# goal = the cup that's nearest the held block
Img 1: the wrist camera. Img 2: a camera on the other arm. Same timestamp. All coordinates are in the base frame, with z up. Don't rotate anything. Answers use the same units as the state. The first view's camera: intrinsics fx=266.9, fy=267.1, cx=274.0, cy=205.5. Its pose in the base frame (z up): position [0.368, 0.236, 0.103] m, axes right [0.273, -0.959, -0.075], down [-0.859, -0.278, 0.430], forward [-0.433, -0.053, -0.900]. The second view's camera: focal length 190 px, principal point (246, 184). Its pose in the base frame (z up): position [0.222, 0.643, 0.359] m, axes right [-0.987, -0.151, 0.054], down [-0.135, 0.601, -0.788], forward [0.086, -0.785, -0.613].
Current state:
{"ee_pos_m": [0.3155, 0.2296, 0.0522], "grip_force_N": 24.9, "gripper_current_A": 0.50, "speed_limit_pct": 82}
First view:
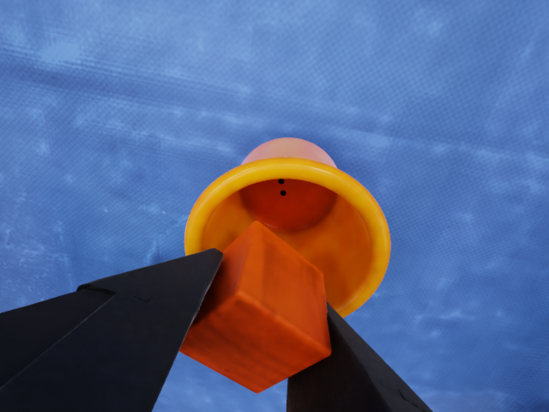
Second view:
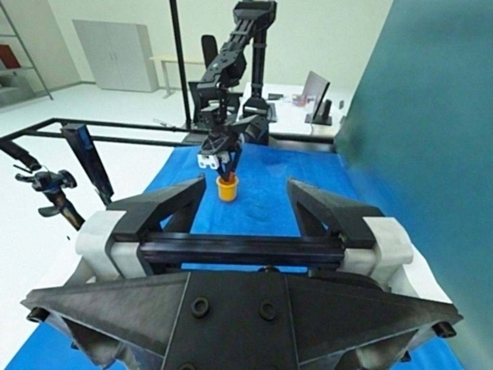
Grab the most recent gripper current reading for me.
0.50 A
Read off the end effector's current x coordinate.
0.3155 m
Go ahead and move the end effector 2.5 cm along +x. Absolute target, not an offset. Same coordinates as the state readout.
[0.3405, 0.2296, 0.0522]
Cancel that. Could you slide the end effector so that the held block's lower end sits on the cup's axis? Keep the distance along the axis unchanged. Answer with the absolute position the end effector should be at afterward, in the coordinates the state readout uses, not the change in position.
[0.3199, 0.2238, 0.0522]
